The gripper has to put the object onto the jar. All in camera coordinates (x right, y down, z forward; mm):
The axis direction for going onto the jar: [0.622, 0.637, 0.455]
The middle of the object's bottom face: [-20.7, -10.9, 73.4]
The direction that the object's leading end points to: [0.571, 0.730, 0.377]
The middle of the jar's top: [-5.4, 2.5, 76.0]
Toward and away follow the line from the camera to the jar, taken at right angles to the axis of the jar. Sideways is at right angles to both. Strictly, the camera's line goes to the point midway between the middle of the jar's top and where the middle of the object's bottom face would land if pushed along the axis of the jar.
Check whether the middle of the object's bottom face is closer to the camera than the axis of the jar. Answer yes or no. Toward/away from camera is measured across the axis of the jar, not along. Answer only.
No

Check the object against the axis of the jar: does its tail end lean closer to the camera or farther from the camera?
Farther

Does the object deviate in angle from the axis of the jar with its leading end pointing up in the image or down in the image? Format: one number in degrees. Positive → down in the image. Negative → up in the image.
6
